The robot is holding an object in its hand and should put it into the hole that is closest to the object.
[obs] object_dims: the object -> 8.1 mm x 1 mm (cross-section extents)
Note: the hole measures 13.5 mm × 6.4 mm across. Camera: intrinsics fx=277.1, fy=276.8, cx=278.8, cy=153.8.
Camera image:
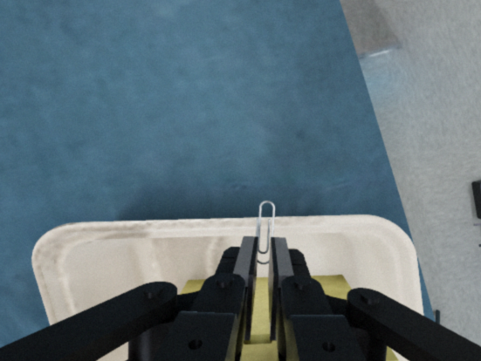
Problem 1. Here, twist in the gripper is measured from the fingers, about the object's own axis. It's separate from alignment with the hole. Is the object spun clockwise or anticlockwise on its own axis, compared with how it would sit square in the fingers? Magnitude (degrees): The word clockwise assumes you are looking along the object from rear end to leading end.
clockwise, 5 degrees
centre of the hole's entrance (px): x=257, y=339

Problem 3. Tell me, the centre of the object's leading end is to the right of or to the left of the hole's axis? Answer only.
right

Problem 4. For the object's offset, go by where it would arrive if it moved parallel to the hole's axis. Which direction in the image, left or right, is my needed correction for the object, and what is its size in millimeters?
Left, 3 mm

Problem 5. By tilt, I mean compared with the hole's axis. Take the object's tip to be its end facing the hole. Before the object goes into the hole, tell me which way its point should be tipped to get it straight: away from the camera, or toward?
Toward

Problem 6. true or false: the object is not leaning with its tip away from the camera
false
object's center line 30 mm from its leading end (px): x=266, y=200
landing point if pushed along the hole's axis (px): x=263, y=339
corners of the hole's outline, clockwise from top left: x=243, y=335, x=272, y=333, x=272, y=343, x=242, y=344
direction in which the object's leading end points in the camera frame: [-0.06, 0.99, 0.13]
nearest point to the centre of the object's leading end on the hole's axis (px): x=257, y=264

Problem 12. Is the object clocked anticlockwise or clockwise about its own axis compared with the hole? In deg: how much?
clockwise, 6 degrees

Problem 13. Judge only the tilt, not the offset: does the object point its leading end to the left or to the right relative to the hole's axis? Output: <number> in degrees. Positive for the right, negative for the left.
-4
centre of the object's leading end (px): x=262, y=264
